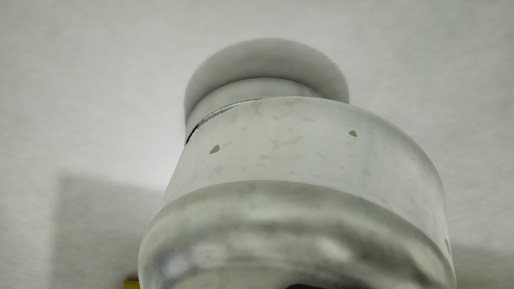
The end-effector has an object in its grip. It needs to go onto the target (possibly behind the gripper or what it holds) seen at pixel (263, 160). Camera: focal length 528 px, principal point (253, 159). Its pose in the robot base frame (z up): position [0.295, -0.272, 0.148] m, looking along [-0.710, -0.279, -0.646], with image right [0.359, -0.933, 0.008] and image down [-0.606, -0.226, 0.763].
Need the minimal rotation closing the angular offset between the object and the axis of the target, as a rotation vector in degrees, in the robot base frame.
[12, 0, 0]
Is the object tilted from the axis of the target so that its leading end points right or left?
right
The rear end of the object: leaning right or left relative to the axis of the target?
left
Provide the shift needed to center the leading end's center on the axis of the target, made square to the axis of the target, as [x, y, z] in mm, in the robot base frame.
[-34.1, -0.9, 0.0]
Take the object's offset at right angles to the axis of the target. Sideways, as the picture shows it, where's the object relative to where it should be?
Too far right
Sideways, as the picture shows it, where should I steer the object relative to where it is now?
Further left
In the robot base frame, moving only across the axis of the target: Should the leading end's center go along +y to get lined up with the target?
no
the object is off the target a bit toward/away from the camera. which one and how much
toward, 31.1 mm
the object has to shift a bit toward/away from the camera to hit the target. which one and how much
away, 31.1 mm
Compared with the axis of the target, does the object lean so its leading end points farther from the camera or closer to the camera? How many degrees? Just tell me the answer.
6 degrees farther
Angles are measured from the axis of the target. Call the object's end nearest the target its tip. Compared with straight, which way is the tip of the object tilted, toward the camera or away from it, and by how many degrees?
Away from the camera, 6°
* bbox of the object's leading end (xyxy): [183, 92, 439, 268]
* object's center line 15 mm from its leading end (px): (299, 234)
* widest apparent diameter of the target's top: 160 px
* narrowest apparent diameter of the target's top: 104 px
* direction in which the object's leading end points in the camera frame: [0.19, -0.69, 0.70]
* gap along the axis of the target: 40.9 mm
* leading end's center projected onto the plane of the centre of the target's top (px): (297, 100)
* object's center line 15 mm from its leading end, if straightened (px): (310, 237)
